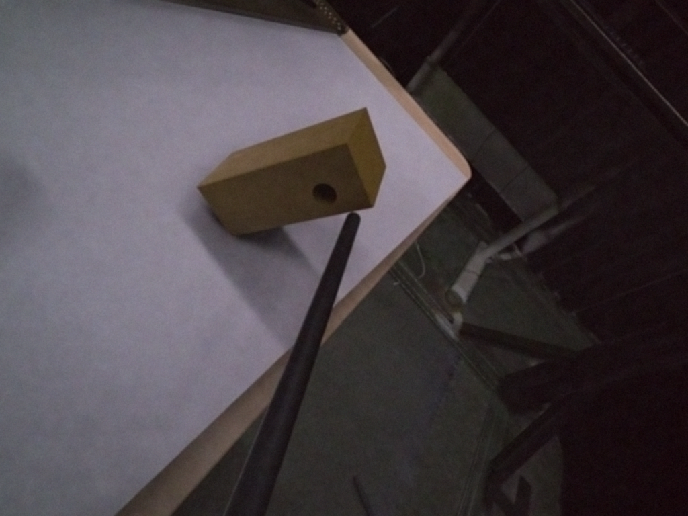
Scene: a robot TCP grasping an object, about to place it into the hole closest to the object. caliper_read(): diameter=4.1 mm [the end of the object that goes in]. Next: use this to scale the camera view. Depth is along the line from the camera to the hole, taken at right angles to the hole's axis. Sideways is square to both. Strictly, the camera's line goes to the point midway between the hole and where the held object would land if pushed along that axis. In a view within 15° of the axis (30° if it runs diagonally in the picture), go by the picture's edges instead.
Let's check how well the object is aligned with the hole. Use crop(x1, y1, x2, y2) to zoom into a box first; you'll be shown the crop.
crop(280, 140, 440, 300)
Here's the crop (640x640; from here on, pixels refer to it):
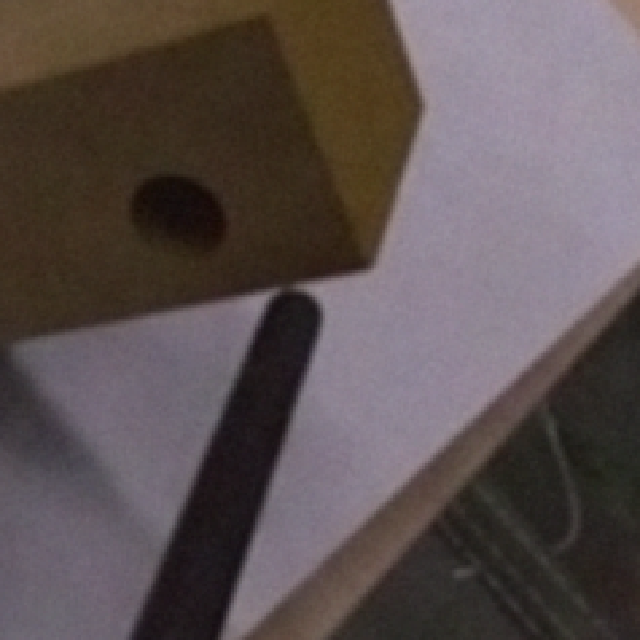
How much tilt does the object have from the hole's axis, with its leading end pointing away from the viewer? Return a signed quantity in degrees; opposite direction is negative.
1
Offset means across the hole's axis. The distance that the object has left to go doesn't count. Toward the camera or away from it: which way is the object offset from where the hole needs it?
Away
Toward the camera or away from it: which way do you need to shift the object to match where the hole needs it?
Toward
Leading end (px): (297, 306)
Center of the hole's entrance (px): (178, 218)
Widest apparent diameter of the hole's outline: 103 px
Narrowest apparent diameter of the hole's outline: 82 px
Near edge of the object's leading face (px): (308, 284)
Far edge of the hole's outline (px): (163, 256)
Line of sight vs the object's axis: 37°
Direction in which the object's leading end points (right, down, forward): [0.23, -0.65, 0.72]
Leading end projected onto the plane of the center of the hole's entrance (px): (302, 292)
